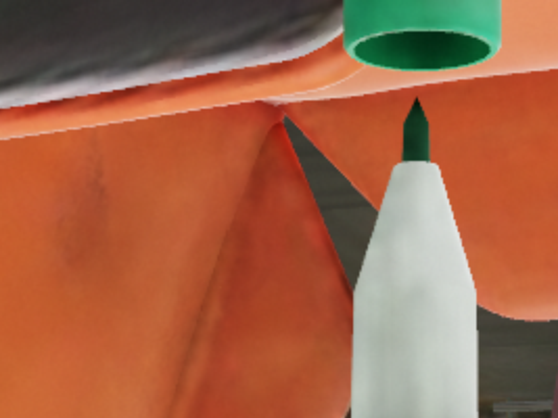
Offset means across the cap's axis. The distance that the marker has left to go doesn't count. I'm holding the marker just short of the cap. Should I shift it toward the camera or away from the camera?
I should shift it toward the camera.

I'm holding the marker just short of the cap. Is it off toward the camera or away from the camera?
It's off away from the camera.
